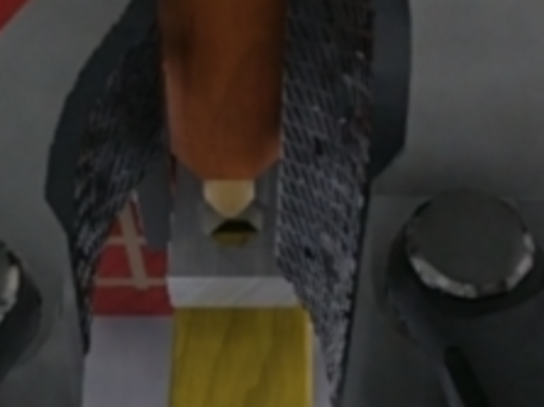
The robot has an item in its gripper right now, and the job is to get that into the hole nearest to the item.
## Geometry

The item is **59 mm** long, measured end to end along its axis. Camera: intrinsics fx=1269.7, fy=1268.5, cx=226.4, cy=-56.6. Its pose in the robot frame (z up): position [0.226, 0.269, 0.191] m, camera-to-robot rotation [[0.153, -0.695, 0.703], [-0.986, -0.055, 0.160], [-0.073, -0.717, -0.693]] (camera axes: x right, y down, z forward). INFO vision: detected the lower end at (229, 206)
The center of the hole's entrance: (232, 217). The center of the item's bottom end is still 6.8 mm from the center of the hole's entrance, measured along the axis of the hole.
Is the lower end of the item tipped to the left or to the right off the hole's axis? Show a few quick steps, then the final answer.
Lower end at (229, 206)
30 mm back along its center line: (227, 58)
If it were straight, that would be at (209, 47)
The difference has a component of 15.7 px to the right
At about 9.23 px/mm, that's 15.7 / 9.23 = 1.7 mm
Its top leans asin(1.7 / 30) = 3° that way, so its lower end points to the left
Final answer: left
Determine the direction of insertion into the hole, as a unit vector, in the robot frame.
[0.00, 0.00, -1.00]
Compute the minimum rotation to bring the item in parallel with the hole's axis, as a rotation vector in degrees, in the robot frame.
[-4, 2, 0]
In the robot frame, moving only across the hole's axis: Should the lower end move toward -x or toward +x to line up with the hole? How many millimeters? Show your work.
Move to the right ≈ 0.2 mm, along [0.25, -0.97, 0.00]
Move further from the camera ≈ 2.8 mm, along [0.97, 0.25, 0.00]
x: 0.2 × 0.25 + 2.8 × 0.97 = 2.8 mm
Final answer: 2.8 mm +x
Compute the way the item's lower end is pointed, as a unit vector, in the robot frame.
[0.04, 0.07, -1.00]
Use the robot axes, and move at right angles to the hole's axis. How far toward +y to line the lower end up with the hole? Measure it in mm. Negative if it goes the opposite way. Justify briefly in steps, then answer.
Move to the right ≈ 0.2 mm, along [0.25, -0.97, 0.00]
Move further from the camera ≈ 2.8 mm, along [0.97, 0.25, 0.00]
y: 0.2 × -0.97 + 2.8 × 0.25 = 0.5 mm
Final answer: 0.5
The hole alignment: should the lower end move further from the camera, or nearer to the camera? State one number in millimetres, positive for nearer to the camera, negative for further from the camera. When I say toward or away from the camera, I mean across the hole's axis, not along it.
-2.8
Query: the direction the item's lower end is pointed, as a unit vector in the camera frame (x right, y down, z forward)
[0.01, 0.68, 0.73]
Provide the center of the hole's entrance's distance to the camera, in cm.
16.9 cm
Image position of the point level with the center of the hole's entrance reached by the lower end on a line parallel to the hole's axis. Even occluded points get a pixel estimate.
(233, 236)
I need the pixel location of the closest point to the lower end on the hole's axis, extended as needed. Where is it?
(228, 187)
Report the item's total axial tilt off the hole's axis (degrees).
5
